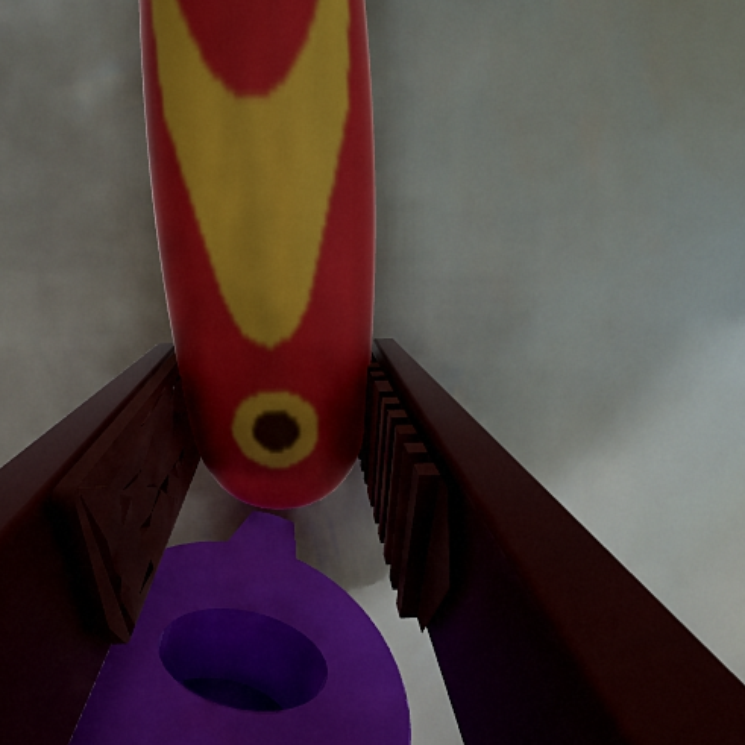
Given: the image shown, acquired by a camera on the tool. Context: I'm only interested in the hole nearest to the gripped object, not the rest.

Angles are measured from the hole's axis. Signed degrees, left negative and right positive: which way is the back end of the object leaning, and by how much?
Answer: -19°
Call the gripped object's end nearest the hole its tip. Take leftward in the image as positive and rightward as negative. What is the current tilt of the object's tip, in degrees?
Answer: -19°
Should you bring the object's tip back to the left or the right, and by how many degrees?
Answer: The left, 19°
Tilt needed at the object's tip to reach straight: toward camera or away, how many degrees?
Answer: Toward, 5°
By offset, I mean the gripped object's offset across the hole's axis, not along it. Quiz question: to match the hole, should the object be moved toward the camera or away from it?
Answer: Toward it
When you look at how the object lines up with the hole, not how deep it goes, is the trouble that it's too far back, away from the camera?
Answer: Yes
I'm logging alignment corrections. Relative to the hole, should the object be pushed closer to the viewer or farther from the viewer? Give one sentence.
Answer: It should be pushed closer to the viewer.
